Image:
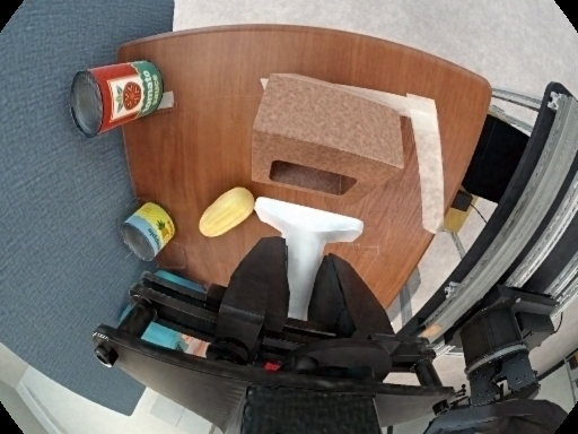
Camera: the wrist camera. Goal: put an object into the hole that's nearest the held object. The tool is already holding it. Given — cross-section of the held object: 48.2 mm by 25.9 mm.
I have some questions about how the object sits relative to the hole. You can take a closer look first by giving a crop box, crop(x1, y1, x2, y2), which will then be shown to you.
crop(180, 30, 490, 340)
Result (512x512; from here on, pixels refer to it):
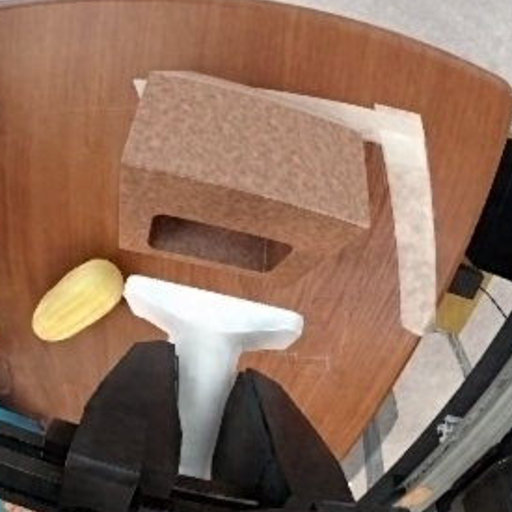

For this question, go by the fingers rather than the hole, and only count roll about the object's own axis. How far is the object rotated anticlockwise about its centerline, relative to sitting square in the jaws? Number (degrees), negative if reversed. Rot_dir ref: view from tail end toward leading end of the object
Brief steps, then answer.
Across its leading end, its midline runs from [133, 287] to [295, 326]
Square in the fingers, that would run from [132, 282] to [289, 329]
So it's rolled about 12° anticlockwise
Final answer: 12

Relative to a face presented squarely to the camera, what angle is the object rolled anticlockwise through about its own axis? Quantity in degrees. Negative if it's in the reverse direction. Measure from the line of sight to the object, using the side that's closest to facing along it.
1

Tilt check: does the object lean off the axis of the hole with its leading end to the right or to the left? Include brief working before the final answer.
Leading end at [214, 306]
30 mm back along its center line: [188, 410]
If it were straight, that would be at [198, 412]
The difference has a component of 10.1 px to the left
At about 3.72 px/mm, that's 10.1 / 3.72 = 2.7 mm
Its tail end leans asin(2.7 / 30) = 5° that way, so its leading end points to the right
Final answer: Right

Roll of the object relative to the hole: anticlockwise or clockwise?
Anticlockwise

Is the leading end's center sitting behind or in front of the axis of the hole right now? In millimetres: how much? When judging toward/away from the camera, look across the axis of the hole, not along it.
28.7 mm in front

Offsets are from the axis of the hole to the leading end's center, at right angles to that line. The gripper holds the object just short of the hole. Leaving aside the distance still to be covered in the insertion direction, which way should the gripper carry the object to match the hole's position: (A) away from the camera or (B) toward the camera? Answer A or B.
A
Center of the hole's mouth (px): [217, 246]
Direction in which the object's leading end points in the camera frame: [0.25, -0.93, 0.27]
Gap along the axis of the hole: 32.8 mm
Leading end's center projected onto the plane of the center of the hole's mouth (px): [227, 207]
